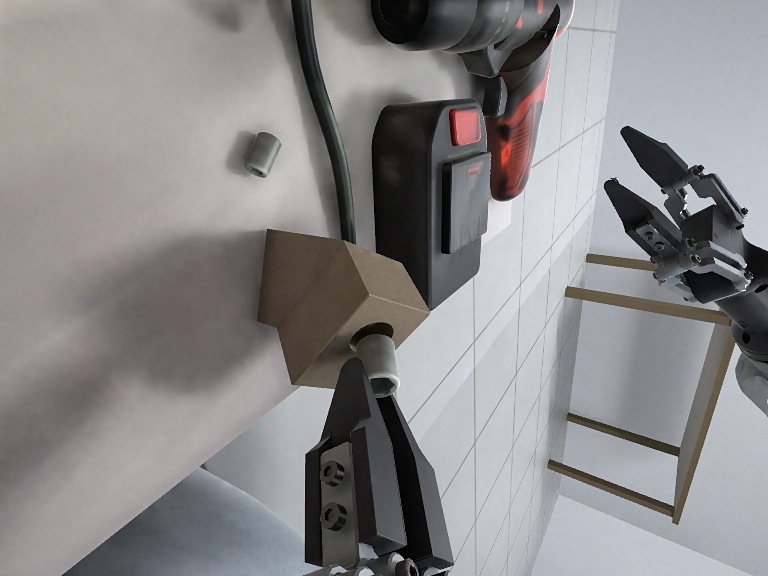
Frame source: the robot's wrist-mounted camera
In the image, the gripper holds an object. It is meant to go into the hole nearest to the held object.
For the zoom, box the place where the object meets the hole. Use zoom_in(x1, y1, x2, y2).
zoom_in(330, 300, 440, 410)
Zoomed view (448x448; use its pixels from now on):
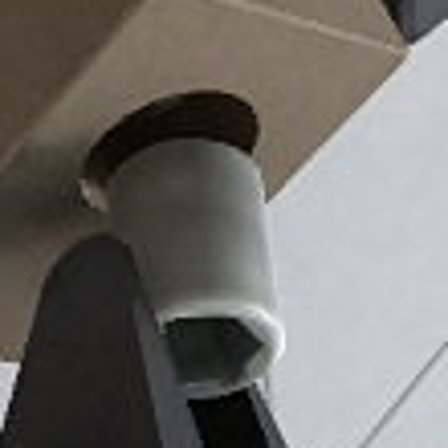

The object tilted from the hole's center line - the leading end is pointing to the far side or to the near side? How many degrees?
8° to the far side

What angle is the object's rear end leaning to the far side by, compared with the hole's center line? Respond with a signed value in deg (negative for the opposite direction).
-8

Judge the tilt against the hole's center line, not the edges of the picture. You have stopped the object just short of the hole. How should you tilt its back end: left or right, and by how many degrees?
Right, 14°

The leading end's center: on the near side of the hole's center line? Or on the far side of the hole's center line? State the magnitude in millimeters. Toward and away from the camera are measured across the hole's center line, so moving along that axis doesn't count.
1.7 mm to the far side

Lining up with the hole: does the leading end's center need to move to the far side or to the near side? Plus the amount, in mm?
1.7 mm to the near side
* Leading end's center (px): (184,185)
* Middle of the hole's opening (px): (171,155)
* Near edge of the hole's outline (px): (148,103)
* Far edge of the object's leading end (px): (201,232)
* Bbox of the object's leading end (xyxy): [105, 133, 261, 234]
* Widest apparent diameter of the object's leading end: 156 px
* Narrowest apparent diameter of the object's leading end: 101 px
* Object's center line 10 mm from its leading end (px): (193,277)
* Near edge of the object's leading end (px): (165,135)
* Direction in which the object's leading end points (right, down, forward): [-0.09, -0.67, 0.73]
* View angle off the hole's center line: 56°
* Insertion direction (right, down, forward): [-0.35, -0.68, 0.64]
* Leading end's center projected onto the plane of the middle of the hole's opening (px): (175,165)
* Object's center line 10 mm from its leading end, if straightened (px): (224,276)
